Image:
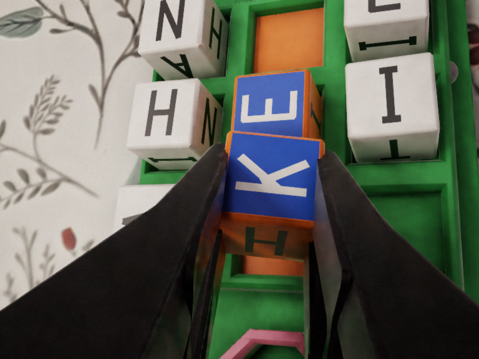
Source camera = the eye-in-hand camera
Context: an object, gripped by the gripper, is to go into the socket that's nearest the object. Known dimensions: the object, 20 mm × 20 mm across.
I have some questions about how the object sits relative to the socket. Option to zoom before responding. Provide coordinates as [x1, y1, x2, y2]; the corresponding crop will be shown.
[140, 130, 350, 340]
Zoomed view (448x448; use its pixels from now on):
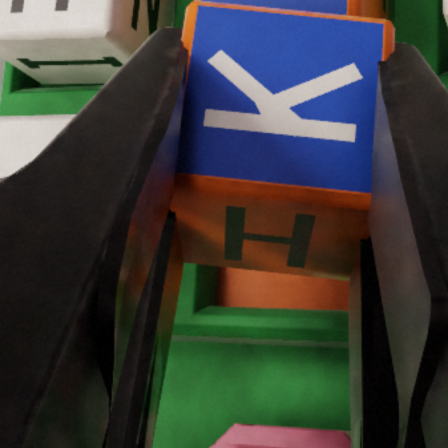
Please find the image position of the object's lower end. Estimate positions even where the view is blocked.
x=271, y=186
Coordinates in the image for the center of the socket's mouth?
x=292, y=217
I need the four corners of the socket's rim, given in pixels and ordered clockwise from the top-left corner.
x=208, y=127, x=390, y=122, x=386, y=318, x=195, y=311
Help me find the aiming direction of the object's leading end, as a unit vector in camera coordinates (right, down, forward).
[0.00, 0.48, 0.88]
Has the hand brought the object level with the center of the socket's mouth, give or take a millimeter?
no
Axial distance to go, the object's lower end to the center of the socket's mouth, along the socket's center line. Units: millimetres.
17 mm
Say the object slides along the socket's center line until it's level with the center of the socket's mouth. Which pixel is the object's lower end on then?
x=308, y=216
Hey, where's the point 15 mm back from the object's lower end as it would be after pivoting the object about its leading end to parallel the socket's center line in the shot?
x=228, y=151
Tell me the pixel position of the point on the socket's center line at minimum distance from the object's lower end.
x=253, y=188
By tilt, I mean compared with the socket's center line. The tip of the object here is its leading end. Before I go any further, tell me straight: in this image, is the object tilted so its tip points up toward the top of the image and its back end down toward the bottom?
No
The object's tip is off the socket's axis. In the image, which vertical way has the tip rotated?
Down
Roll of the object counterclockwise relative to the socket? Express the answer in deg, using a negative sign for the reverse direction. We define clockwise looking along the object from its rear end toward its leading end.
-1.0
